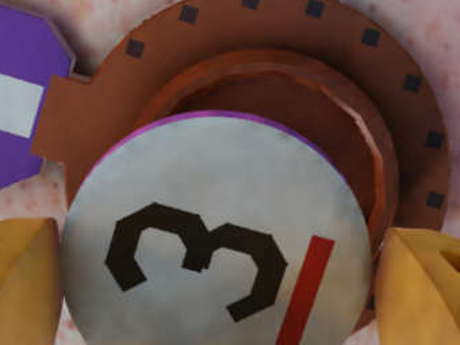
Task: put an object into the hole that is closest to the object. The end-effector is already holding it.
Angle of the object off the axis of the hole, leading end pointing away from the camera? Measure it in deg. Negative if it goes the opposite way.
-3
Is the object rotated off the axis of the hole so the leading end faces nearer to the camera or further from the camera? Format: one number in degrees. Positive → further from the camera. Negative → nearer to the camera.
-3
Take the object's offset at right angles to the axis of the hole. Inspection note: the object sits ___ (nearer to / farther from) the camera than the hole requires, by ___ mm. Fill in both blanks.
Nearer to, 3.7 mm
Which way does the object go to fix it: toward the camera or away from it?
Away from the camera, 3.7 mm.
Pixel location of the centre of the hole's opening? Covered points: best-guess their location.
[261, 193]
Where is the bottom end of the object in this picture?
[215, 254]
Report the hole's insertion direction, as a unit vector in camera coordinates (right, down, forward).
[-0.01, -0.12, 0.99]
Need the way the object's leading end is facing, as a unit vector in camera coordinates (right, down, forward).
[0.01, -0.18, 0.98]
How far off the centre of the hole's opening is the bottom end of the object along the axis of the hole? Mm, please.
30.6 mm
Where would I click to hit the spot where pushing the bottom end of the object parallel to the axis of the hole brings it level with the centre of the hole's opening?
[213, 178]
